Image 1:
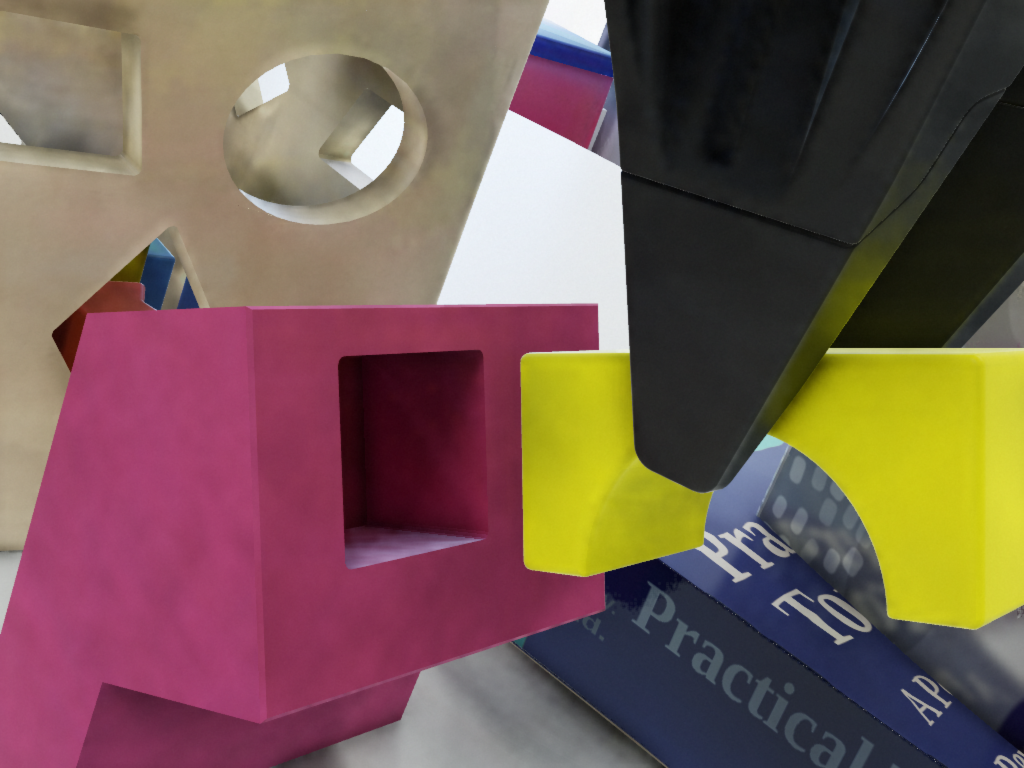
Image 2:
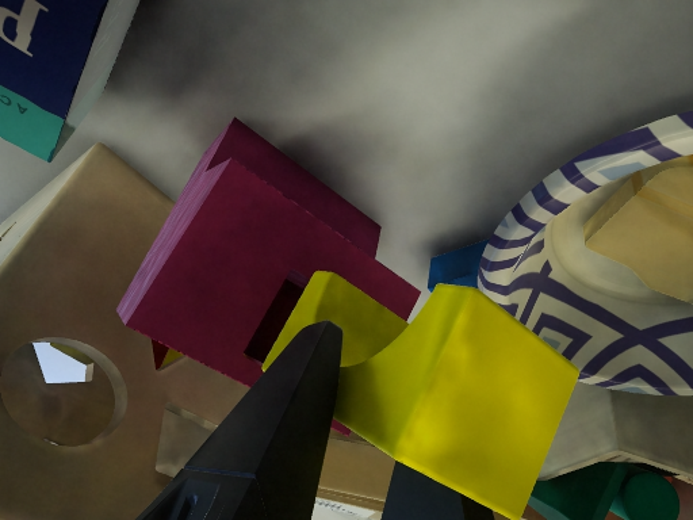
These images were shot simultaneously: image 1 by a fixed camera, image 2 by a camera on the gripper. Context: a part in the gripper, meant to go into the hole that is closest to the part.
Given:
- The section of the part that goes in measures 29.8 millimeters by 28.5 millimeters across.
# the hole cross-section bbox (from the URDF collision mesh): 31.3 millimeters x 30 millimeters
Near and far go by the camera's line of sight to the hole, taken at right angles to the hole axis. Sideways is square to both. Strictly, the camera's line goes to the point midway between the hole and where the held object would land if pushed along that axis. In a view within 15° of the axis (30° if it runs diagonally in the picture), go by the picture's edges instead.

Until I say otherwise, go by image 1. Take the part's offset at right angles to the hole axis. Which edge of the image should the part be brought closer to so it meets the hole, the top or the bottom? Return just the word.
bottom
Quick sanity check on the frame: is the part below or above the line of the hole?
Above
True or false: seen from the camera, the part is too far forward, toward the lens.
False
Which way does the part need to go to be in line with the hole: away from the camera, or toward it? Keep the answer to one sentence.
It needs to go toward the camera.
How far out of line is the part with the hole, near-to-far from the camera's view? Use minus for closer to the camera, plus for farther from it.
+5.0 mm
